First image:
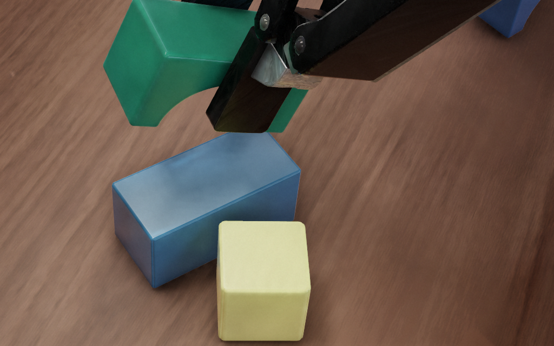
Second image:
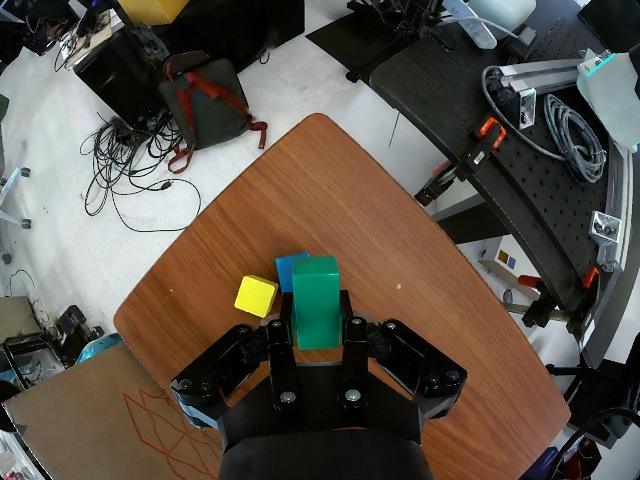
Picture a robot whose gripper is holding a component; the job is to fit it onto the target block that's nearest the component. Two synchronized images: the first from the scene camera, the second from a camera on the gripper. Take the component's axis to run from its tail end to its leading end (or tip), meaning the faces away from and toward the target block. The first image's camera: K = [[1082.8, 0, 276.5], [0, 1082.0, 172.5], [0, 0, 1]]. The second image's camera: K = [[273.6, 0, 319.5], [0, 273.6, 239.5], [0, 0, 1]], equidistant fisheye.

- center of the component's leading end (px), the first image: (194, 101)
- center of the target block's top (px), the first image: (207, 176)
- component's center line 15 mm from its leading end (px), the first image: (212, 67)
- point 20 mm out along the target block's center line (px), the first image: (209, 137)
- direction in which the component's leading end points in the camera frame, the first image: [-0.44, 0.69, 0.57]
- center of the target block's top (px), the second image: (299, 290)
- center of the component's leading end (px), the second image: (316, 293)
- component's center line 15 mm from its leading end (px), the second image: (316, 303)
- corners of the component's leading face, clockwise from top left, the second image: (294, 256), (335, 254), (335, 324), (299, 325)
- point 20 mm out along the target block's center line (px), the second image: (297, 293)
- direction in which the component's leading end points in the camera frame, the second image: [-0.03, -0.32, 0.95]
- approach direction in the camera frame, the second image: [-0.02, 0.09, 1.00]
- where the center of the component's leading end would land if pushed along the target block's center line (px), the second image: (315, 290)
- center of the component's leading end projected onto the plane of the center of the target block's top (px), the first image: (193, 147)

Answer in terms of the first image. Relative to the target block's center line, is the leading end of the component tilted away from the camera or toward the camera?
toward

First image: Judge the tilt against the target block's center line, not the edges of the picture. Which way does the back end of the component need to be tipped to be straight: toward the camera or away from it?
The back end needs to be tipped toward the camera.

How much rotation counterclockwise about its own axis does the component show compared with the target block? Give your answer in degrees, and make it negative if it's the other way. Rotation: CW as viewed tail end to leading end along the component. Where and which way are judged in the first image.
-9.8

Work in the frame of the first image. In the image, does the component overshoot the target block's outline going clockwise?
Yes.

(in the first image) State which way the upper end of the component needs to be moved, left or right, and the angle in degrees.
Left, 22.1 degrees

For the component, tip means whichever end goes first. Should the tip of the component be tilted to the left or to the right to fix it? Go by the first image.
The tip should be tilted to the right.

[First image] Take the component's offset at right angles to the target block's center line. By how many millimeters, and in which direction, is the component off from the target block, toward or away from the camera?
13 mm away from the camera

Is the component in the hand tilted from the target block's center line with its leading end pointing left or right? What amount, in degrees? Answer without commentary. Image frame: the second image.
0.6° left

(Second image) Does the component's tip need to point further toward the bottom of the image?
Yes

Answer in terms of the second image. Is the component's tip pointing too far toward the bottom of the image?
No
